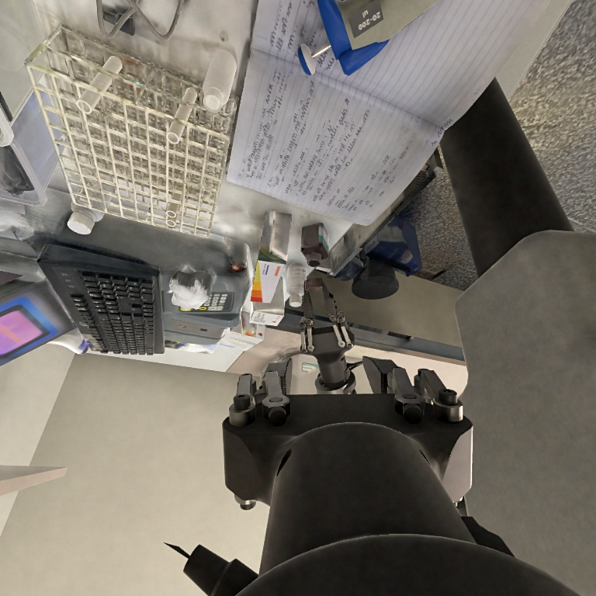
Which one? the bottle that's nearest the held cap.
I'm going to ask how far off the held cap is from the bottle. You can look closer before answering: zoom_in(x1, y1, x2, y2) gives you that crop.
zoom_in(260, 230, 360, 330)
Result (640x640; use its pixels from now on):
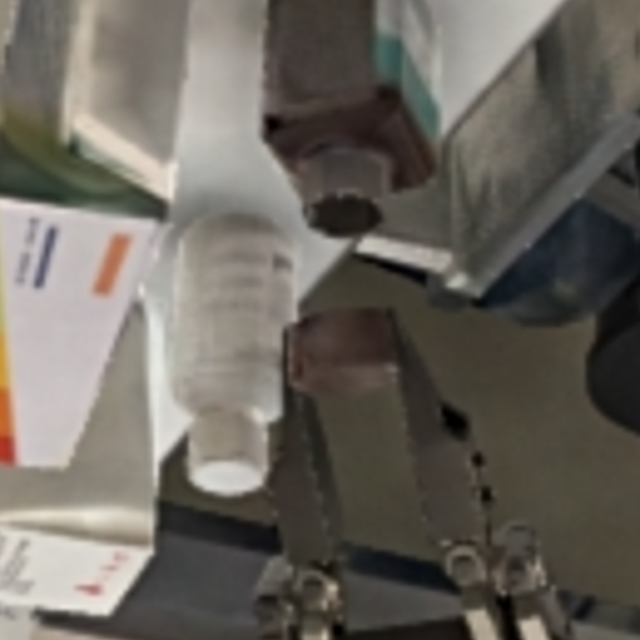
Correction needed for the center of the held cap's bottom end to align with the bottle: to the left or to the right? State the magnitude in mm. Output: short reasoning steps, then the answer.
Leading end at [342, 324], bottle at [346, 215]
Gap along the axis ≈ 28.4 mm
Pushed straight on, it lands at [343, 229]
Its miss has a component of 2.1 px to the left
Scale that way ≈ 3.93 px/mm
Offset = 2.1 / 3.93 = 0.5 mm
Final answer: 0.5 mm right
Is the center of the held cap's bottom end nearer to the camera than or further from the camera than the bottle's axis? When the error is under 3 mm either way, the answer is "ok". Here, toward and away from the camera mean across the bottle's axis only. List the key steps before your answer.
Leading end at [342, 324], bottle at [346, 215]
Gap along the axis ≈ 28.4 mm
Pushed straight on, it lands at [343, 229]
Its miss has a component of 14.1 px further from the camera
Scale that way ≈ 2.25 px/mm
Offset = 14.1 / 2.25 = 6.3 mm
Final answer: further
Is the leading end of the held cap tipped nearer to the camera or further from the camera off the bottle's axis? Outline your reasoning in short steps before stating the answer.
If it were straight, the held cap would be seen about 58° from end-on
It's seen about 72° from end-on
Its back end leans 72 - 58 = 14° further from the camera, so its leading end points nearer to the camera
Final answer: nearer
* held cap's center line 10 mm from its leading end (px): [345, 362]
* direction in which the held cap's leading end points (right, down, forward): [-0.08, -0.96, 0.26]
